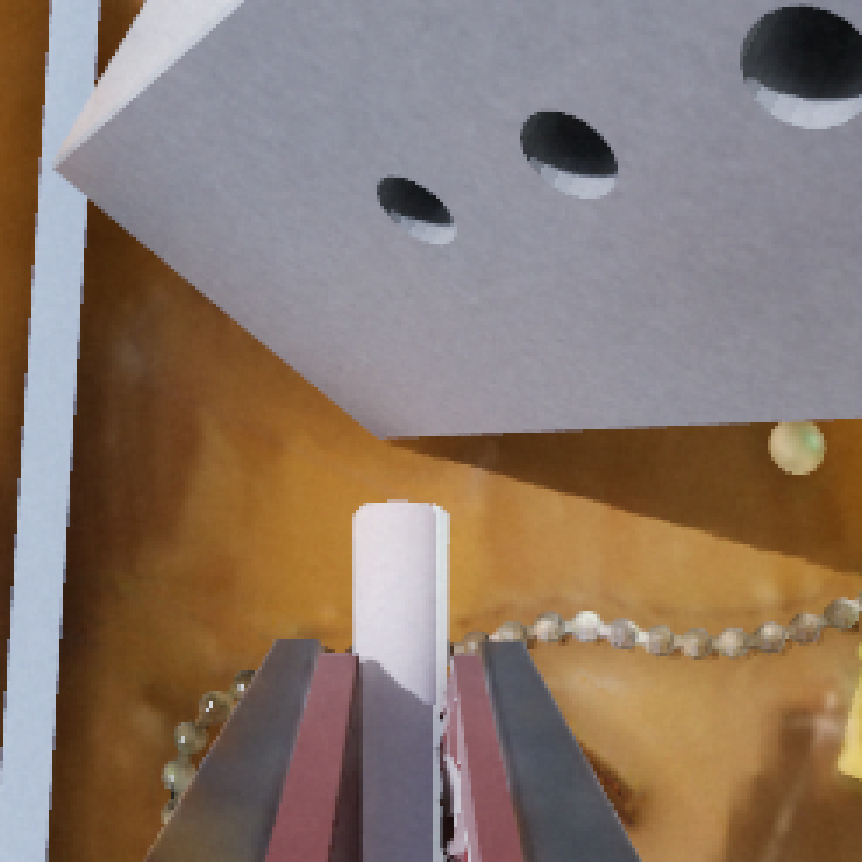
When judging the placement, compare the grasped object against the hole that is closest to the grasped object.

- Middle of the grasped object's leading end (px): [401, 509]
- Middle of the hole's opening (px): [568, 156]
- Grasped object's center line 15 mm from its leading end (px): [400, 701]
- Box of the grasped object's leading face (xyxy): [354, 500, 448, 516]
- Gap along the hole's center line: 35.1 mm
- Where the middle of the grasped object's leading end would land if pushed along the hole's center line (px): [599, 134]
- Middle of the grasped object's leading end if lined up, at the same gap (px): [379, 513]

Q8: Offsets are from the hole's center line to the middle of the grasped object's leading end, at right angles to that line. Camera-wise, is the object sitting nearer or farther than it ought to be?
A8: nearer

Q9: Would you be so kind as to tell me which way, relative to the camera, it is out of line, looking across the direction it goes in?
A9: Toward the camera

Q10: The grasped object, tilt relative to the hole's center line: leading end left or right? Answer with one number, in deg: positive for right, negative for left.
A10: -28

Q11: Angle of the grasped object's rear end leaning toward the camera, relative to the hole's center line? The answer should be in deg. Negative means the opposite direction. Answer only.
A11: -5
